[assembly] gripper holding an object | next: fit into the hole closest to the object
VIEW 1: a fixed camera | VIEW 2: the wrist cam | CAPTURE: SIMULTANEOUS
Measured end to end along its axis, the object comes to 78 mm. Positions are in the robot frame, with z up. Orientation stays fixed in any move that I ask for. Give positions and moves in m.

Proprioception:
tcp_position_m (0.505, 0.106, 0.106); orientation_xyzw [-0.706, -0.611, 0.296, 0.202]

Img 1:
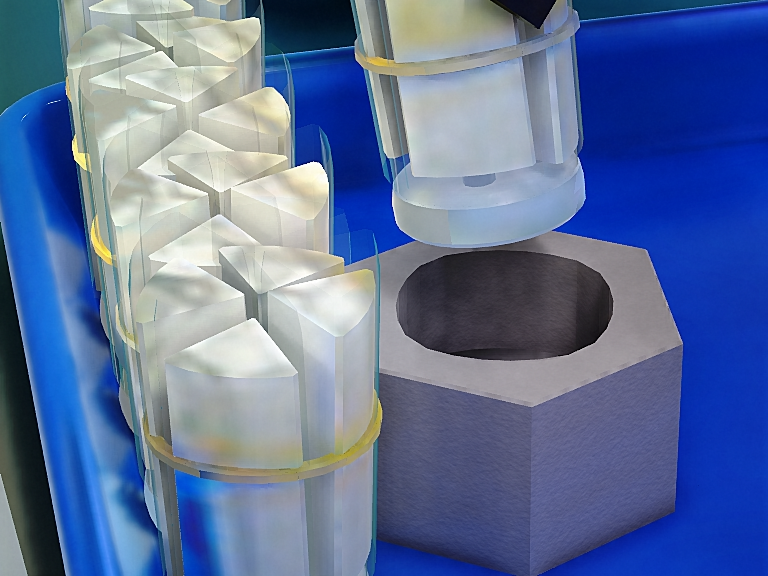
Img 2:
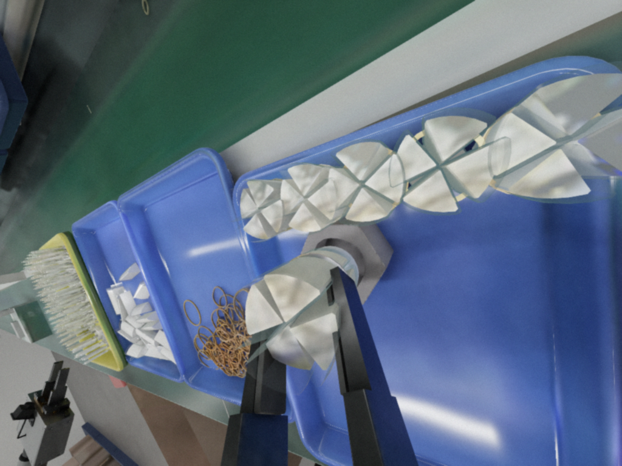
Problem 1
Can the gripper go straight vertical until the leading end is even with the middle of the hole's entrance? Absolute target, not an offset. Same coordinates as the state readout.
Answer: (0.505, 0.106, 0.088)
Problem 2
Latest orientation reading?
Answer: [-0.706, -0.611, 0.296, 0.202]
